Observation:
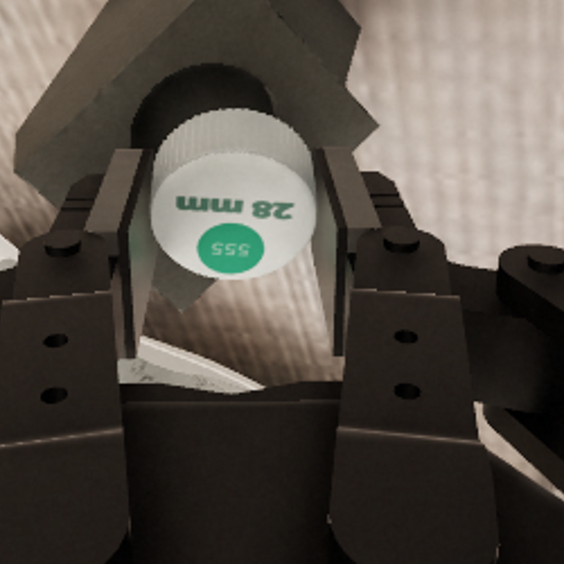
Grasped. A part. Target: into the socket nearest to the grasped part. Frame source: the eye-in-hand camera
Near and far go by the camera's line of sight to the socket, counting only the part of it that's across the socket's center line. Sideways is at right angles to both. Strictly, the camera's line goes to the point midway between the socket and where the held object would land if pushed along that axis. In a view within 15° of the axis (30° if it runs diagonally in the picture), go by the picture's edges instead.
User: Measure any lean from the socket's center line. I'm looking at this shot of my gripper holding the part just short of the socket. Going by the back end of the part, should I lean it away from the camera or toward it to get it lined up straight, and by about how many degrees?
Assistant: Toward the camera, 6.8°
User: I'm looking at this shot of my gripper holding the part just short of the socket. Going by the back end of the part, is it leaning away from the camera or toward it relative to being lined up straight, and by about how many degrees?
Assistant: Away from the camera, 6.8°
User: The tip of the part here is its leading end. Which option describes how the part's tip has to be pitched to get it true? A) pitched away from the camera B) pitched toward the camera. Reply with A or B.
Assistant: A
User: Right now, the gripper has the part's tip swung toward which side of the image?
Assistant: Right
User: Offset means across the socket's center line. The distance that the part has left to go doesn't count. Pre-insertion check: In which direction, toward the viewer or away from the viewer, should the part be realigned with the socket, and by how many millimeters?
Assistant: Toward the viewer, 2.9 mm
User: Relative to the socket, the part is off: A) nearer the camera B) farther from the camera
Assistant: B
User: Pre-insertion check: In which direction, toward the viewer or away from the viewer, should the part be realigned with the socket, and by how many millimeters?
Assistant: Toward the viewer, 2.9 mm
